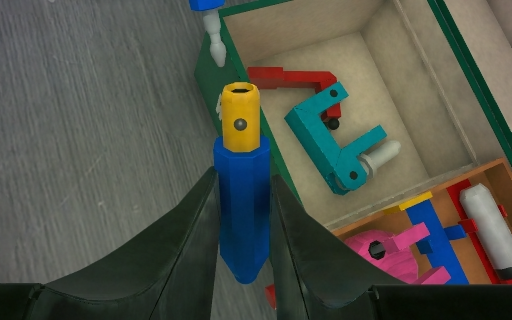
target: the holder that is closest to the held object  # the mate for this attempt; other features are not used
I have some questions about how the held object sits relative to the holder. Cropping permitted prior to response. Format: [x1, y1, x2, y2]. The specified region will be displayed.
[160, 0, 290, 130]
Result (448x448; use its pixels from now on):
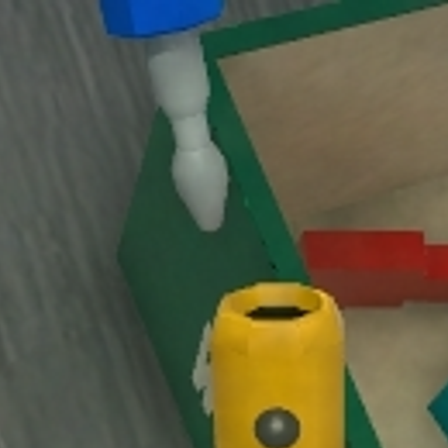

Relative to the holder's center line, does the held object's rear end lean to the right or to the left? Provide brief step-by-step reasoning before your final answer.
Leading end at x=212, y=229
10 mm back along its center line: x=186, y=111
If it were straight, that would be at x=203, y=108
The difference has a component of 17.1 px to the left
At about 12.47 px/mm, that's 17.1 / 12.47 = 1.4 mm
Its rear end leans asin(1.4 / 10) = 8° that way, so its leading end points to the right
=> Left

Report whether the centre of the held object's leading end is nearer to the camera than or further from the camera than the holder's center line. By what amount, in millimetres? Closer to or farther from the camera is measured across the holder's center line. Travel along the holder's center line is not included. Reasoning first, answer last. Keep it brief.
Leading end at x=212, y=229, holder at x=277, y=303
Gap along the axis ≈ 5.4 mm
Pushed straight in, it lands at x=216, y=291
Its miss has a component of 15.8 px further from the camera
Scale that way ≈ 4.12 px/mm
Offset = 15.8 / 4.12 = 3.8 mm
=> Further, 3.8 mm
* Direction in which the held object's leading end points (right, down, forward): [0.17, 0.85, 0.50]
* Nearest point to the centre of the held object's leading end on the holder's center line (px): x=274, y=240
